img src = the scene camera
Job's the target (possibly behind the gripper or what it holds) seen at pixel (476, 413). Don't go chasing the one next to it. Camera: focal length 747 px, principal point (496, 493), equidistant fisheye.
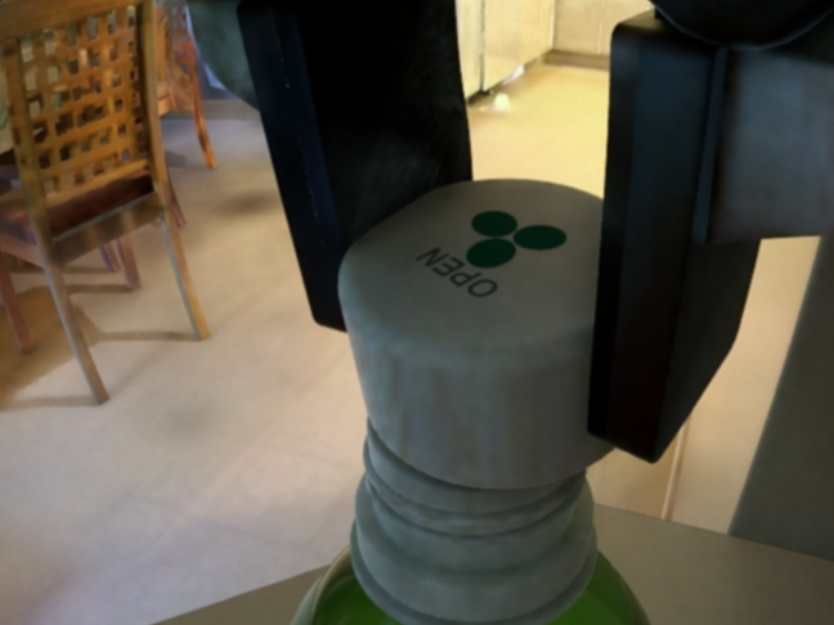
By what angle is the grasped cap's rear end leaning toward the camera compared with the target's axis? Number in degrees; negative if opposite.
9
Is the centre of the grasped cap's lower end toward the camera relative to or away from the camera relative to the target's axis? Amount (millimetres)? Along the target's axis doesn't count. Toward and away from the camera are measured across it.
Toward, 1.6 mm
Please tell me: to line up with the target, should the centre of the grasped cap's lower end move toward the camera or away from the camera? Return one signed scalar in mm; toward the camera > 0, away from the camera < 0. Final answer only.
-1.6
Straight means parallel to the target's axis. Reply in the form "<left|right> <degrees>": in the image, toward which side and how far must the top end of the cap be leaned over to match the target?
right 5
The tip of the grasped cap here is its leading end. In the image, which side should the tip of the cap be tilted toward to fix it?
Left
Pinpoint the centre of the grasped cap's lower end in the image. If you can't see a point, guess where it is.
(505, 383)
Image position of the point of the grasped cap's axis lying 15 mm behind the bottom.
(498, 269)
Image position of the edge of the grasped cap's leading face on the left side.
(367, 387)
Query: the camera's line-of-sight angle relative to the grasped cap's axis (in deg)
46°
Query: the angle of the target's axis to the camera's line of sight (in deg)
52°
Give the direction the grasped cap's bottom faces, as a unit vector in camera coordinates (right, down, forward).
[0.05, 0.60, 0.80]
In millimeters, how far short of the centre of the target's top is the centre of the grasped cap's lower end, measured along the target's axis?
5.4 mm
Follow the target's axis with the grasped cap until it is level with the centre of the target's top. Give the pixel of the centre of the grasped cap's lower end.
(503, 423)
